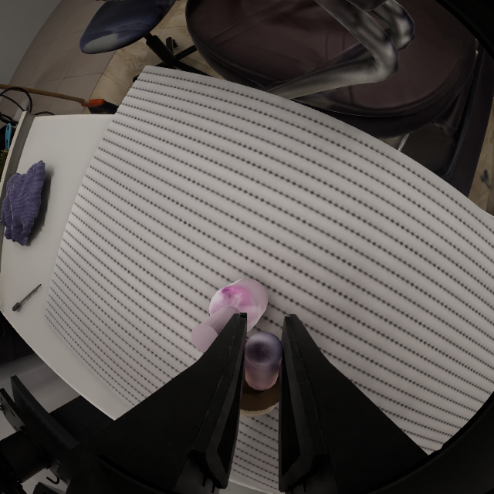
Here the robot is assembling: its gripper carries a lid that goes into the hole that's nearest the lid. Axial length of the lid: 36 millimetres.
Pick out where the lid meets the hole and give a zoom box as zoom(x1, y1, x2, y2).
zoom(200, 340, 320, 460)
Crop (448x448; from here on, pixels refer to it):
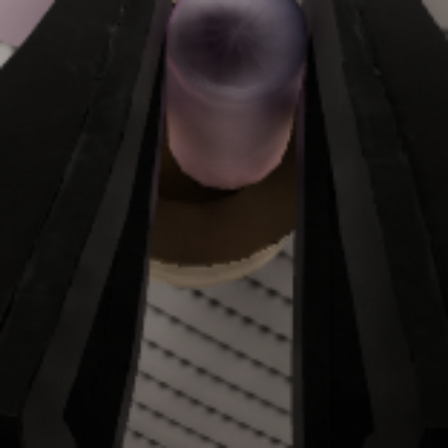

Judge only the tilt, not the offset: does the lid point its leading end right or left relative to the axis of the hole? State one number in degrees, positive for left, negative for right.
-1

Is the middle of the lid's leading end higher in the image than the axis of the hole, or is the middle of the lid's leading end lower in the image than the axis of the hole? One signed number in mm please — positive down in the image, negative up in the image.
1.1

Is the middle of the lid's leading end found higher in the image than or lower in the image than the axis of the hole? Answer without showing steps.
lower
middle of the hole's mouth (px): (195, 127)
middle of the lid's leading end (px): (228, 133)
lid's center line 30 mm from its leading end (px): (235, 53)
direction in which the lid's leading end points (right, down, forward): [0.02, 0.70, 0.71]

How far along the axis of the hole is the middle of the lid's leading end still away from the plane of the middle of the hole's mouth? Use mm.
Unclear from nearly end-on: about 0 to 7 mm. A side view would settle it.
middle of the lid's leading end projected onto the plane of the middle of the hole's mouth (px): (227, 134)
